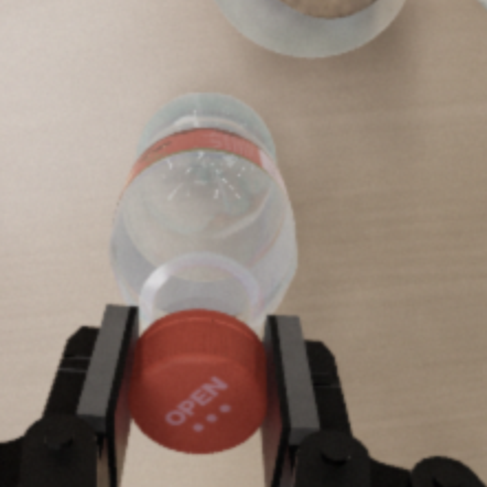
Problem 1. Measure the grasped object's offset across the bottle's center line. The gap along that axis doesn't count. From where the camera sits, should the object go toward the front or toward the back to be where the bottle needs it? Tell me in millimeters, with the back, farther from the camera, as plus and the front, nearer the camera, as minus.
+1.9 mm
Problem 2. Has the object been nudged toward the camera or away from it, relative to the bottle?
Toward it
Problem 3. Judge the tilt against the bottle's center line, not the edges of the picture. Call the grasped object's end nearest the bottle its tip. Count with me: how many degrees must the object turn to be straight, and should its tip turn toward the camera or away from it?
5.9 degrees, away from the camera.
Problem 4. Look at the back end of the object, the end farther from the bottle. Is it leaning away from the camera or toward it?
Away
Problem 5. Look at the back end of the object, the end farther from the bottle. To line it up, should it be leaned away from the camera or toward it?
Toward it
